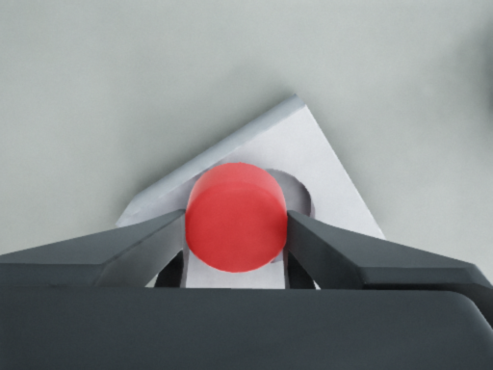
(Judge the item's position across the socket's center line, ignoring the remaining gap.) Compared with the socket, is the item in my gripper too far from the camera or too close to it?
It's too close to the camera.

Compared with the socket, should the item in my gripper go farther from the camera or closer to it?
It should go farther from the camera.

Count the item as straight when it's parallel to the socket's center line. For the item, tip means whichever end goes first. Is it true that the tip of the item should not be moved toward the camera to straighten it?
Yes

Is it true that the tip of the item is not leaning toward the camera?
No

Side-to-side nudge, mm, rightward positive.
8.6 mm

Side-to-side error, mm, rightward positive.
-8.6 mm

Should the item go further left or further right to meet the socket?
right
